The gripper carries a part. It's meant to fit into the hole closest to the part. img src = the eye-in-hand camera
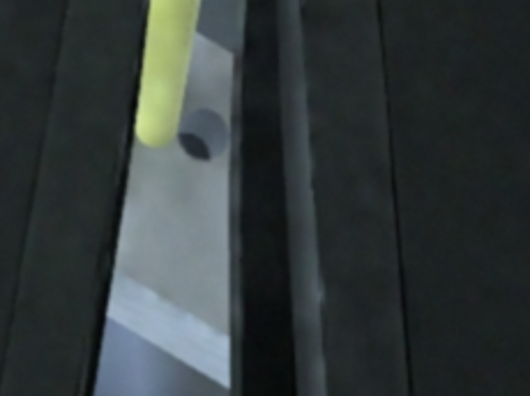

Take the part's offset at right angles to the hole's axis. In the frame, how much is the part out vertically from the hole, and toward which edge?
0.7 mm, toward the top edge
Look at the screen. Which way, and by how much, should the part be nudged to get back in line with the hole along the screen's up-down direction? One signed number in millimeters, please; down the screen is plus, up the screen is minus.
+0.7 mm
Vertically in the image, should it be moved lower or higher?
Lower
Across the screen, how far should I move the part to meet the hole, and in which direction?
6.9 mm to the right
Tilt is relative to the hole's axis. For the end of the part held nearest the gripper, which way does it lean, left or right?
left
